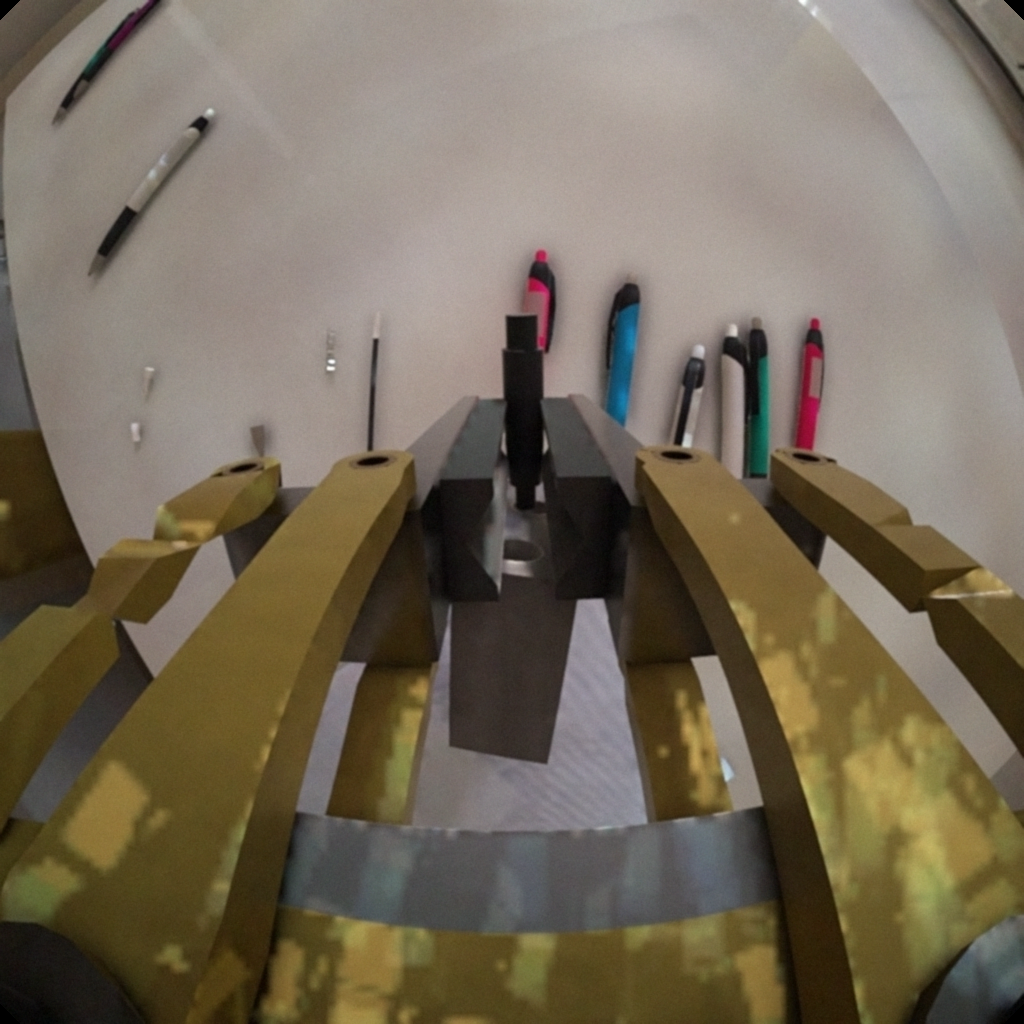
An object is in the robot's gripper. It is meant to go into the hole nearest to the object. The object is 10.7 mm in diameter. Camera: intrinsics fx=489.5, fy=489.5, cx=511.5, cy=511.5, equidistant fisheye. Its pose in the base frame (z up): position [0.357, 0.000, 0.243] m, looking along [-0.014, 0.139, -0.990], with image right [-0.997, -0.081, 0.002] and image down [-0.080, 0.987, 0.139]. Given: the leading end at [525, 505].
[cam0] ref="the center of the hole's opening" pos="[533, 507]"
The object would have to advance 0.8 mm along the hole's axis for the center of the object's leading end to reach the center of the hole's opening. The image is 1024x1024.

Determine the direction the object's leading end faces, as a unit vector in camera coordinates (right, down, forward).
[0.03, 0.89, 0.45]
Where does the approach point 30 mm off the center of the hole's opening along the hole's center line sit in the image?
[543, 405]
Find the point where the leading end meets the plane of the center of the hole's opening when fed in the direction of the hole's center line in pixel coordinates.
[525, 508]
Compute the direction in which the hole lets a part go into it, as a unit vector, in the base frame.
[0.00, 0.98, -0.21]
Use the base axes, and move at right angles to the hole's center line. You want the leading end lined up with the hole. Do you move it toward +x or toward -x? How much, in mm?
-x, 2.4 mm
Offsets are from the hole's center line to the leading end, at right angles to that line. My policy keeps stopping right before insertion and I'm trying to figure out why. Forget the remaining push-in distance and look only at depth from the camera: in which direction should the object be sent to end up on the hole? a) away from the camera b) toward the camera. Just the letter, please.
a
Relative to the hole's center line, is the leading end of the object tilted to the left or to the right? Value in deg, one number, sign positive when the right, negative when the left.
6
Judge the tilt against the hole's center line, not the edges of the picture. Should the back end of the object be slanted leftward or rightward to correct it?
It should be slanted rightward.
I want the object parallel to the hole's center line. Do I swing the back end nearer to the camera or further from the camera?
Further
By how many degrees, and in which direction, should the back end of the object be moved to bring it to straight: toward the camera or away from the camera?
7°, away from the camera
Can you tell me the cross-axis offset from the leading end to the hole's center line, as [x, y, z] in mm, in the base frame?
[-2.4, -0.4, -1.8]
